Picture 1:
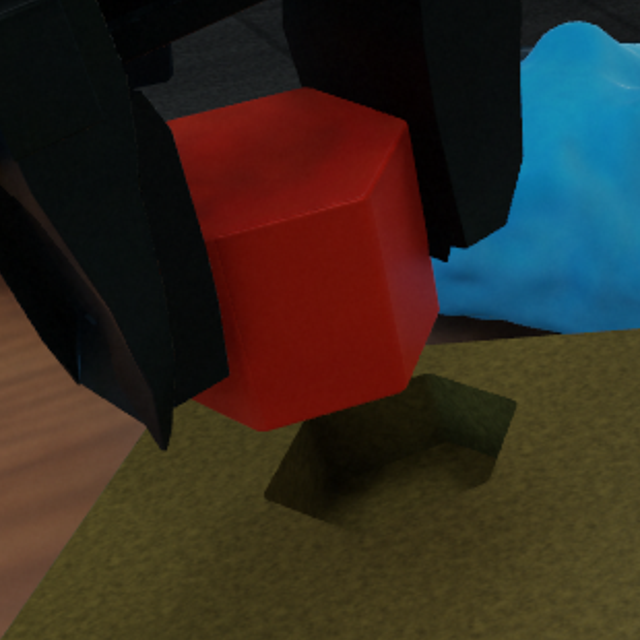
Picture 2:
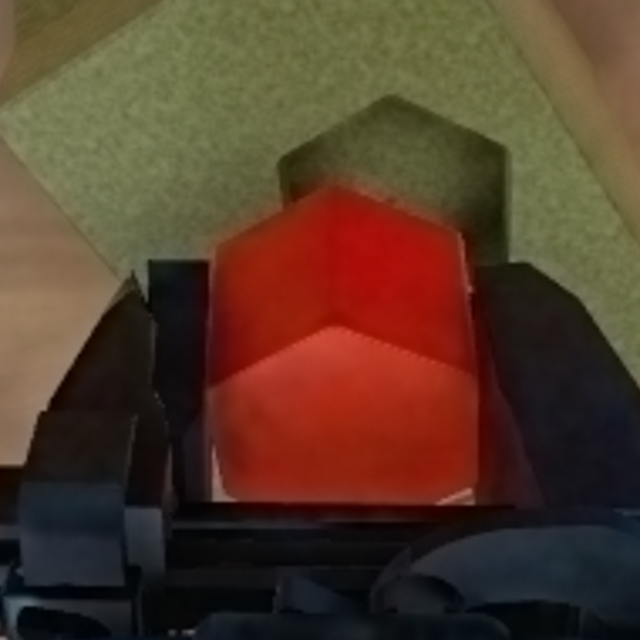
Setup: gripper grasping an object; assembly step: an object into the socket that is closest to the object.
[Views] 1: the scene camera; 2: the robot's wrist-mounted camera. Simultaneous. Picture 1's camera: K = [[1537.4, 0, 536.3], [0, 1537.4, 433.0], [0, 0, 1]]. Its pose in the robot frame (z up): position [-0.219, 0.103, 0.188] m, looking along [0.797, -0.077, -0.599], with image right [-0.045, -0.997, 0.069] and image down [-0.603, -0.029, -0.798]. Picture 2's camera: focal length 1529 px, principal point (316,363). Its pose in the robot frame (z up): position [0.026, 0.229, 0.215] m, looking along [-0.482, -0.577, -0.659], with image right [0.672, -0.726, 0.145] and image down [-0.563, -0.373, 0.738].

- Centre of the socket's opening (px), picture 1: (391,448)
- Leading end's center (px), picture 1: (304,347)
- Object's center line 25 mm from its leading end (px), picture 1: (261,168)
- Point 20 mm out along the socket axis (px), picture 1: (348,321)
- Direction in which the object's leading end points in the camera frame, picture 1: [0.10, 0.78, 0.62]
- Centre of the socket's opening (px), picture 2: (395,212)
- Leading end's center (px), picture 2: (341,292)
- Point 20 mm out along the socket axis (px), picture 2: (397,288)
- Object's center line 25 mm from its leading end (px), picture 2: (343,431)
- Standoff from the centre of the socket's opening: 20.6 mm
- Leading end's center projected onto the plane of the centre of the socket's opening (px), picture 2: (343,214)
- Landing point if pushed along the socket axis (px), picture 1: (352,478)
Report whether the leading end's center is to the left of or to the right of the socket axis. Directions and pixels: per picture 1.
Left
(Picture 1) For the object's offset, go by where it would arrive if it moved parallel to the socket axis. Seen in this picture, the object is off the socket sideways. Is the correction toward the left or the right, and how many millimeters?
Toward the right, 6.2 mm
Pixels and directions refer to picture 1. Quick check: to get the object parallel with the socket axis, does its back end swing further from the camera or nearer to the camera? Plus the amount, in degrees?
Further, 6°
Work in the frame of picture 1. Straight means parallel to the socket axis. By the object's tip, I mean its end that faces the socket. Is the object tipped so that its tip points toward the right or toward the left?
Its tip points toward the left.
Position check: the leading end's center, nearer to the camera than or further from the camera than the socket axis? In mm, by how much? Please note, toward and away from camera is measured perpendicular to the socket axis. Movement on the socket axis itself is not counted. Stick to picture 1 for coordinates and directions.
Nearer, 3.8 mm
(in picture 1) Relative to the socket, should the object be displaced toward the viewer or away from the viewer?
Away from the viewer
